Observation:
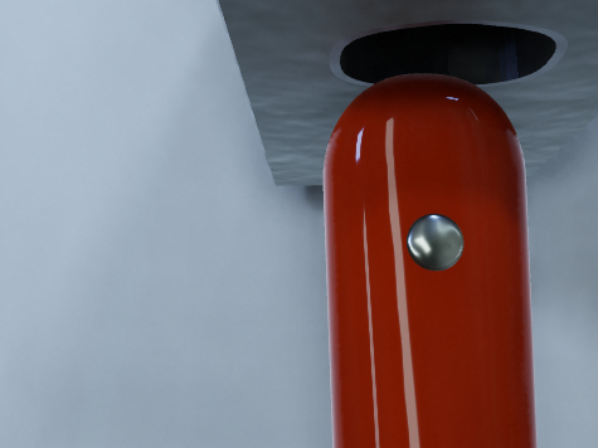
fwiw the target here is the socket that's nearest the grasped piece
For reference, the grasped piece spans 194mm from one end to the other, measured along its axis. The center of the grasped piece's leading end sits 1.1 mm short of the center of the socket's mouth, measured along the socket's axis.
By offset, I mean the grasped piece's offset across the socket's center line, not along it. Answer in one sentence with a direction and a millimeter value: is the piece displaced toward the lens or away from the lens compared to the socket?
It is displaced 2 mm away from the lens.
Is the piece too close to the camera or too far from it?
Too far
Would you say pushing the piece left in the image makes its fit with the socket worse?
Yes
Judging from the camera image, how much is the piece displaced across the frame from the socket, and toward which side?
3 mm toward the left
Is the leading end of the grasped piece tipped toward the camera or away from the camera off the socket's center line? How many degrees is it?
Toward, 1°
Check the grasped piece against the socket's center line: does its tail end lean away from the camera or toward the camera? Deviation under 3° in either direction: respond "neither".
neither
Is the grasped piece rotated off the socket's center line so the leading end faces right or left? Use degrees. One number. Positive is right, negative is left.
1
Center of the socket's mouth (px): [445, 58]
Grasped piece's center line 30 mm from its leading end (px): [431, 411]
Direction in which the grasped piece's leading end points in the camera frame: [-0.01, -0.97, 0.25]
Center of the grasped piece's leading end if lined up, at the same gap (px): [446, 69]
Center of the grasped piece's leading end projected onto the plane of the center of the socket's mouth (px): [418, 68]
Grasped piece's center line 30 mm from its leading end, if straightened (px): [435, 411]
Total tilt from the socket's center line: 1°
